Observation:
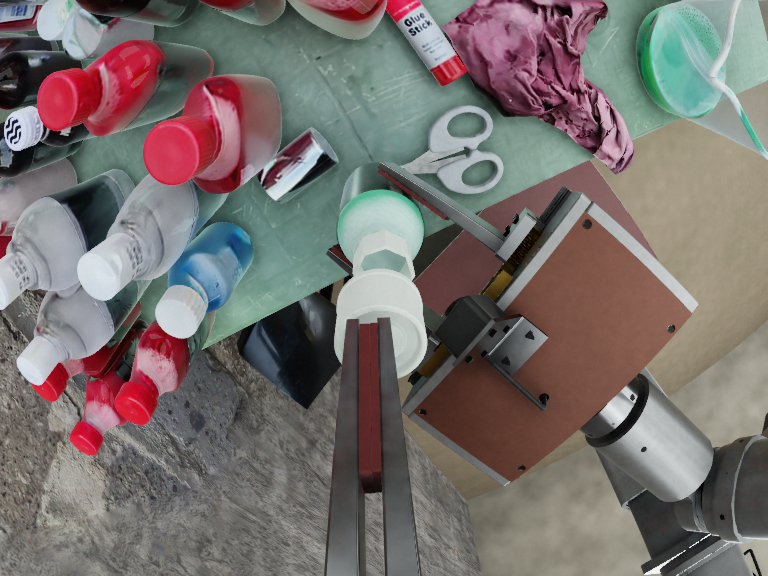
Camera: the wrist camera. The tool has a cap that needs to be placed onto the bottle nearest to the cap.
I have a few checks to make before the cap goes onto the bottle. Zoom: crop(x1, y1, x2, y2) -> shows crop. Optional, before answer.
crop(310, 190, 470, 350)
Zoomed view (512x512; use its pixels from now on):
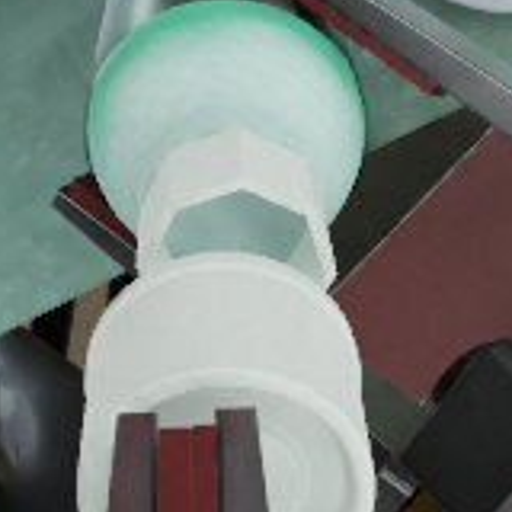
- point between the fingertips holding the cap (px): [191, 491]
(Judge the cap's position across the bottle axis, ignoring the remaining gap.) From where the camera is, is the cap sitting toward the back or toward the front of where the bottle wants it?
back
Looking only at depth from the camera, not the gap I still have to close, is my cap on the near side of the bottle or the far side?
It's on the far side.
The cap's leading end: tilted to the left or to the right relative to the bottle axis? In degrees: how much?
0.6° right
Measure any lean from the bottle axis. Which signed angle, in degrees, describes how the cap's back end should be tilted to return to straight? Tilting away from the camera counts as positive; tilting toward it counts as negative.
+4.2°
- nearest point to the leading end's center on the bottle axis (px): [244, 356]
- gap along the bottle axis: 20.7 mm
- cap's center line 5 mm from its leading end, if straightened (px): [223, 395]
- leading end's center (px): [222, 371]
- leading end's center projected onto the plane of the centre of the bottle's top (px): [217, 283]
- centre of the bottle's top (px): [237, 269]
